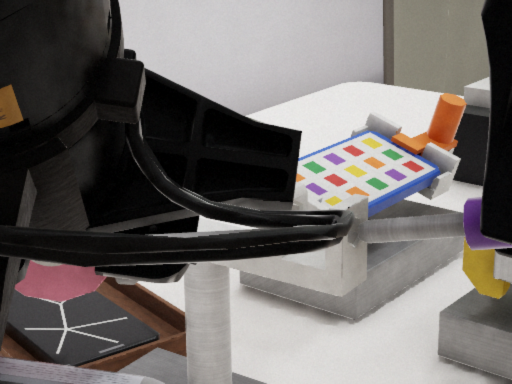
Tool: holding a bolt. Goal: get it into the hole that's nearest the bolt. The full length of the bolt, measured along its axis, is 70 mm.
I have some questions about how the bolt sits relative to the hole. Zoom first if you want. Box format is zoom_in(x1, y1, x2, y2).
zoom_in(330, 190, 440, 300)
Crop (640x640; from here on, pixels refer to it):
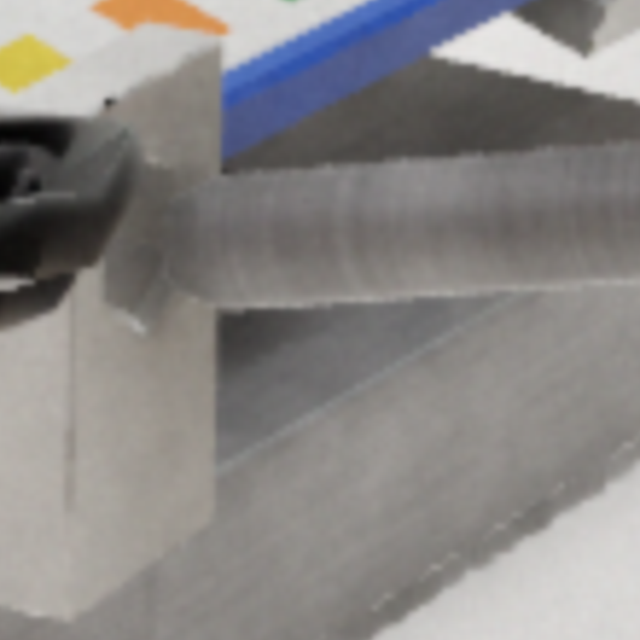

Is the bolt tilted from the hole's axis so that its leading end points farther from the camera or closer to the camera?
closer

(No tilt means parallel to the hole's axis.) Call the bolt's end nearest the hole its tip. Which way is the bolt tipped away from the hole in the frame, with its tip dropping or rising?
dropping

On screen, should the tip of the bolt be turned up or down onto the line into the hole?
up
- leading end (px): (174, 246)
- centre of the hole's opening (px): (148, 236)
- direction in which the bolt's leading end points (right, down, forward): [-0.91, 0.09, 0.41]
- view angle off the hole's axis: 63 degrees
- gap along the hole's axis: 1.9 mm
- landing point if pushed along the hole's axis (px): (146, 240)
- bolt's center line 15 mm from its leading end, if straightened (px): (401, 296)
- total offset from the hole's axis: 0.3 mm
